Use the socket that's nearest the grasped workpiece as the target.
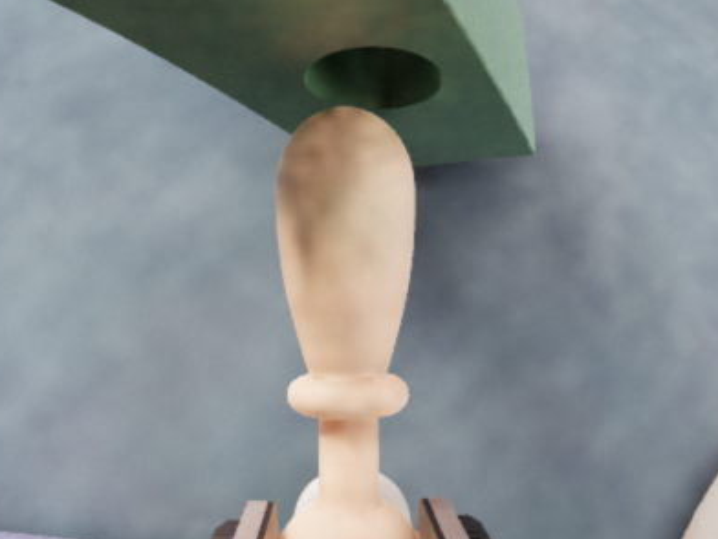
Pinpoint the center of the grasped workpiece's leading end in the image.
[343, 109]
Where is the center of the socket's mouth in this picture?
[373, 81]
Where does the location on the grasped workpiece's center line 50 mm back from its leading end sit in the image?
[346, 322]
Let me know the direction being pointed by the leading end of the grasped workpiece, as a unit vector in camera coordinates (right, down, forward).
[-0.01, -0.98, -0.19]
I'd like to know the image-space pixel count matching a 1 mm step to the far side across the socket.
1.9
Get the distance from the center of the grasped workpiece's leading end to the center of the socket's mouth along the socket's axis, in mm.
9.4 mm
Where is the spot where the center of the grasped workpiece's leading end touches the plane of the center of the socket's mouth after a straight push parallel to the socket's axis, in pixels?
[343, 74]
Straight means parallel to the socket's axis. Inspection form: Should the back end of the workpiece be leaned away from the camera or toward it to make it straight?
The back end should be leaned 8.3° toward the camera.
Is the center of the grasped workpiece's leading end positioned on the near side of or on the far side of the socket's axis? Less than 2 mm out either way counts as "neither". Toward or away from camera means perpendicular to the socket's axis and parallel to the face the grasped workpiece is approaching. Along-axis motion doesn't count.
near side
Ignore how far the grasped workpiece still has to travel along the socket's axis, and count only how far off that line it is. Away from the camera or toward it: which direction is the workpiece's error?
Toward the camera.
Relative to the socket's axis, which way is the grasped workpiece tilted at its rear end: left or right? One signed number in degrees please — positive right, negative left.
1.2
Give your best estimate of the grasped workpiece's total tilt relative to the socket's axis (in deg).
8.3°
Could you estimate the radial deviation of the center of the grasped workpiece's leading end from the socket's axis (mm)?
7.7 mm
